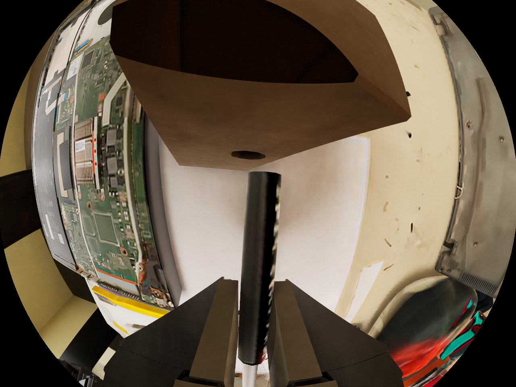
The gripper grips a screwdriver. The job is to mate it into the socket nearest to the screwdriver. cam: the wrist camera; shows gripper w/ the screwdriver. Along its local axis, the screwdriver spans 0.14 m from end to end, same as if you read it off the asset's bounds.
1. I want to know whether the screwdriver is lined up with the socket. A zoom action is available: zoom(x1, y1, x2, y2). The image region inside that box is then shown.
zoom(180, 100, 390, 310)
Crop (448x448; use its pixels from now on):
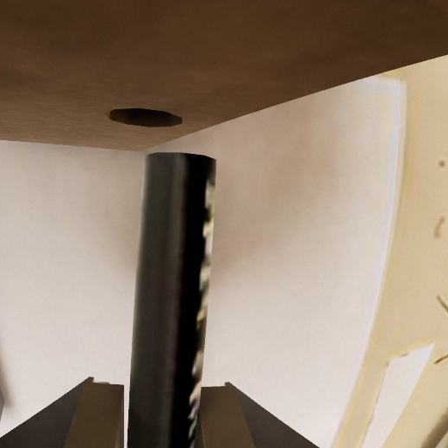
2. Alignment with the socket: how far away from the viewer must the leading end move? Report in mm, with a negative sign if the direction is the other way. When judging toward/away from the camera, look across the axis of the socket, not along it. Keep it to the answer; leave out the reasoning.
0
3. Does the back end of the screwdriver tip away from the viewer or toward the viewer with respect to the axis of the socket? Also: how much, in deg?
away, 1°
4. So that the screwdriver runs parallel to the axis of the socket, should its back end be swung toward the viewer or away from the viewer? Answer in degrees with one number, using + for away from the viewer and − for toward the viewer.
-1
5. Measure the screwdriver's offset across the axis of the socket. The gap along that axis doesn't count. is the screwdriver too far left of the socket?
no
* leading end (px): (181,156)
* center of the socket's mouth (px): (145,118)
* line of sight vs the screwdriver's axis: 84°
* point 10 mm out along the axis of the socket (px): (140,194)
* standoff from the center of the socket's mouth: 5 mm
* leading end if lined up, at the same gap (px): (142,154)
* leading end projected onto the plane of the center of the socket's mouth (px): (183,120)
